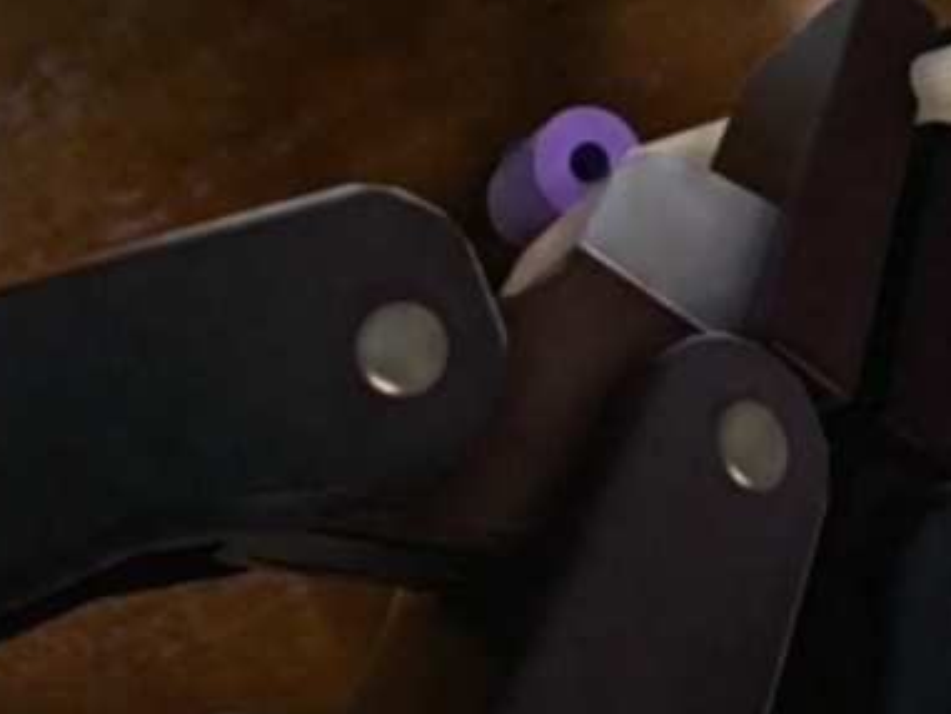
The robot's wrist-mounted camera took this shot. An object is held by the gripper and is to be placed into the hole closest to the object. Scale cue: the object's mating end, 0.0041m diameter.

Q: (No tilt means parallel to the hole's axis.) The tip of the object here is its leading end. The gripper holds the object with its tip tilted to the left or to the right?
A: The tip is tilted to the right.
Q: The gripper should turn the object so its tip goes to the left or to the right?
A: So the tip goes to the left.
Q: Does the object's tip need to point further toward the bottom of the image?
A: Yes
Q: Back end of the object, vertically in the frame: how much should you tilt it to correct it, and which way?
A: 7°, up
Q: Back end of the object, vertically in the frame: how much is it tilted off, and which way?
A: 7°, down
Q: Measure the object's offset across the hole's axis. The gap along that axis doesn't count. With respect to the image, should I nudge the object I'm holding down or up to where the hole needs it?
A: up
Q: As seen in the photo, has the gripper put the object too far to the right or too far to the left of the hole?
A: It has put it too far to the right.
